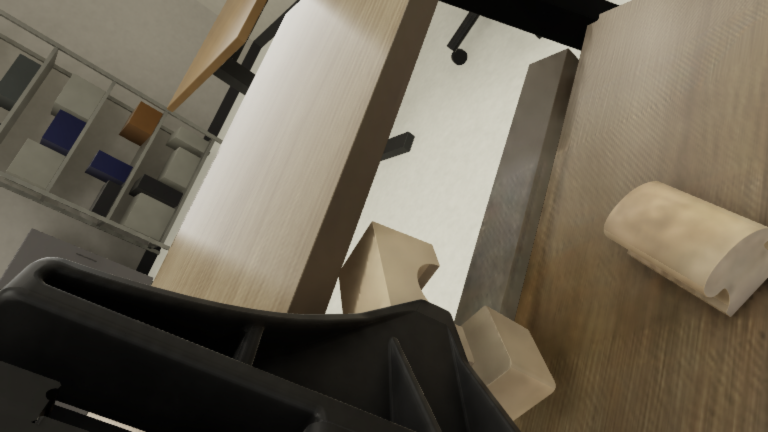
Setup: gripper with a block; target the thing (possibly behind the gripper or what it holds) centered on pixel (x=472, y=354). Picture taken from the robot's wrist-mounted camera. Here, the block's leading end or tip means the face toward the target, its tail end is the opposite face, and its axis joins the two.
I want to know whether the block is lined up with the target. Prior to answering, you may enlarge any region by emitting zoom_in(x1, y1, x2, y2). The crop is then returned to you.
zoom_in(300, 192, 540, 432)
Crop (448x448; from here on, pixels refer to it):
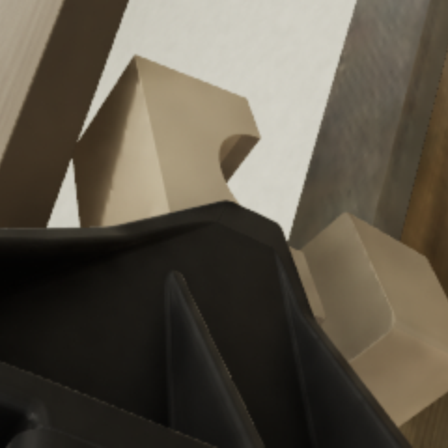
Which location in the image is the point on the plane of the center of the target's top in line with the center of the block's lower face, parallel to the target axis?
(317, 280)
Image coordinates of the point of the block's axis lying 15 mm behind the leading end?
(179, 222)
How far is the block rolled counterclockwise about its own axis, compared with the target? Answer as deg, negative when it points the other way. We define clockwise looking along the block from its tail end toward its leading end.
0
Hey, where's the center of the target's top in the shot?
(321, 303)
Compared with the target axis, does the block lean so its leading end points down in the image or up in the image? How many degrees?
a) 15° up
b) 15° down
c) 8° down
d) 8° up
d
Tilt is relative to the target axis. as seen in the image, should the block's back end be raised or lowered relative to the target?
it should be raised.
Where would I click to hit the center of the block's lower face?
(242, 242)
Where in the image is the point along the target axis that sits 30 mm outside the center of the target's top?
(221, 253)
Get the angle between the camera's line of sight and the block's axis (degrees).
59
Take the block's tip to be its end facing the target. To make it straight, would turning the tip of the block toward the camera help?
No
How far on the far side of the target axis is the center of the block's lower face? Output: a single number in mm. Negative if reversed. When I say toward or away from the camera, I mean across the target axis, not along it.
3.6
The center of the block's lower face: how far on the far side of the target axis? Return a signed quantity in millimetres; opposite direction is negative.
3.6
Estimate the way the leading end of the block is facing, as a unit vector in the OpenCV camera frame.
[0.86, 0.34, 0.38]
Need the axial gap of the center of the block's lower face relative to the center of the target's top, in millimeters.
23.2
